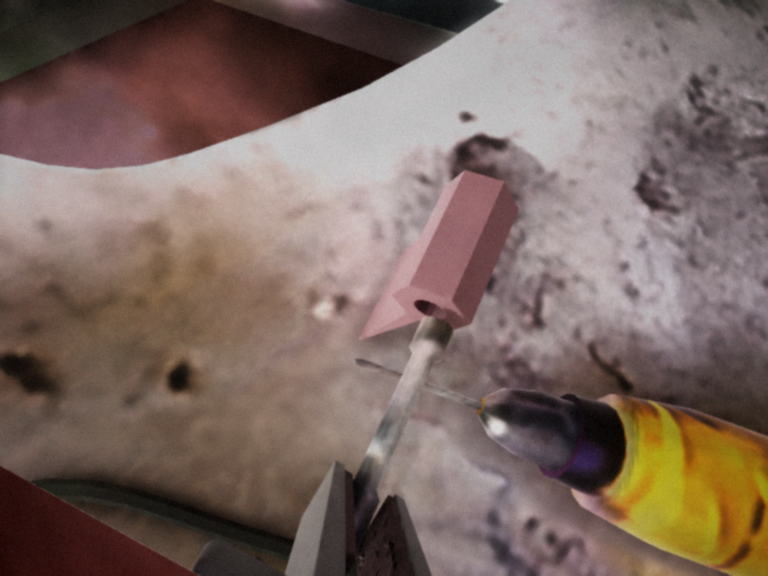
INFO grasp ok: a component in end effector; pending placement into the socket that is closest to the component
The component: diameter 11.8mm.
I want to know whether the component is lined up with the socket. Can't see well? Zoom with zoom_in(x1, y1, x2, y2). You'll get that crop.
zoom_in(350, 260, 540, 450)
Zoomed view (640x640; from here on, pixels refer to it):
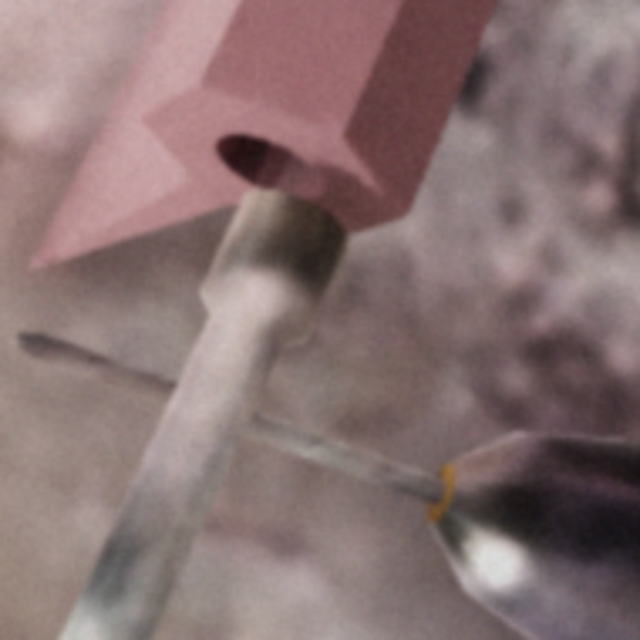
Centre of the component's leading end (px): (296, 220)
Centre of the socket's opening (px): (269, 167)
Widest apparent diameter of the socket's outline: 117 px
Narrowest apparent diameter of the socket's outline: 47 px
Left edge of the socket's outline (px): (215, 143)
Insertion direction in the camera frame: [0.41, -0.82, 0.40]
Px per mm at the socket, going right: 9.4
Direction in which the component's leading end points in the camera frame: [0.42, -0.81, 0.41]
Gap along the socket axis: 6 mm
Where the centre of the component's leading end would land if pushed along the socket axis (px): (316, 175)
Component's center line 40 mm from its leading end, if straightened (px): (138, 575)

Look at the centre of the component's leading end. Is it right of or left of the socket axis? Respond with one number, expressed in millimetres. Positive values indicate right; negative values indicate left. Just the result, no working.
5

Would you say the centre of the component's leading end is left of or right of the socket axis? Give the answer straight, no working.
Right

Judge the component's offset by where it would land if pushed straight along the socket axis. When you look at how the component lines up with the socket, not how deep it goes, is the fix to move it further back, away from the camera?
Yes

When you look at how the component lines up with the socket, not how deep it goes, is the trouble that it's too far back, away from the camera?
No

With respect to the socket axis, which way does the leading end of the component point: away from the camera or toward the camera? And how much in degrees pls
Away, 1 degree

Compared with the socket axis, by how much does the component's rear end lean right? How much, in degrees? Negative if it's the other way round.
0
